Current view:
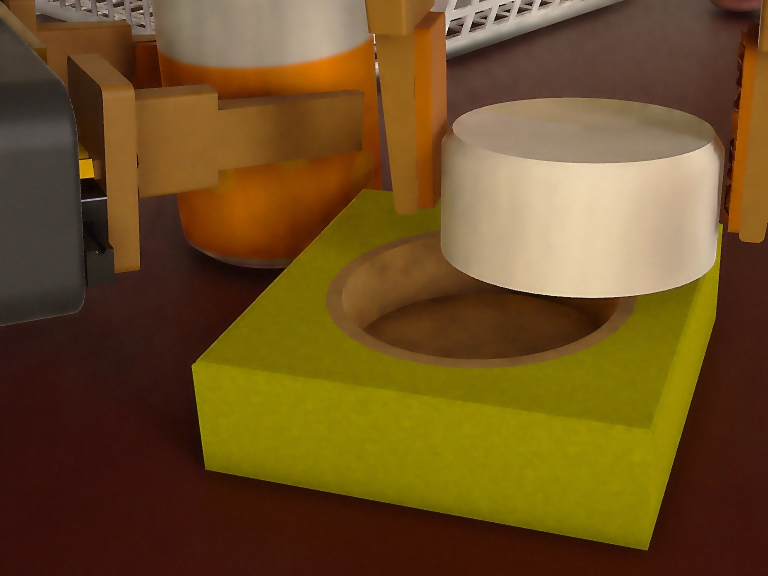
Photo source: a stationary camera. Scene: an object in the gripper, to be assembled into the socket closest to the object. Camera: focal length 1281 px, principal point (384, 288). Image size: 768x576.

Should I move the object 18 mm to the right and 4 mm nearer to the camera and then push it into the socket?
Not yet. That move goes the wrong way. Swing the object's rear end 5° nearer to the camera, pivoting on its leading end. Move the object 18 mm to the left and 4 mm nearer to the camera. Then guide it straight in.
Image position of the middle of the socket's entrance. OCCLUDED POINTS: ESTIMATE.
(480, 290)
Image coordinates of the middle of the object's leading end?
(576, 247)
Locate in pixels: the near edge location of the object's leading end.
(581, 297)
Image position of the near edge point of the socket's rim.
(474, 359)
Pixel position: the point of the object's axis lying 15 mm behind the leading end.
(580, 171)
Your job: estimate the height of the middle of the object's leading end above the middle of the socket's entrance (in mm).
7
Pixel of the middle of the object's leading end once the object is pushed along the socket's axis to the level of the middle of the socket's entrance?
(575, 280)
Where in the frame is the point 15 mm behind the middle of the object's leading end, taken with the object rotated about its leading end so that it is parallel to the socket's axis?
(577, 173)
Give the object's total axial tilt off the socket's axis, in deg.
6
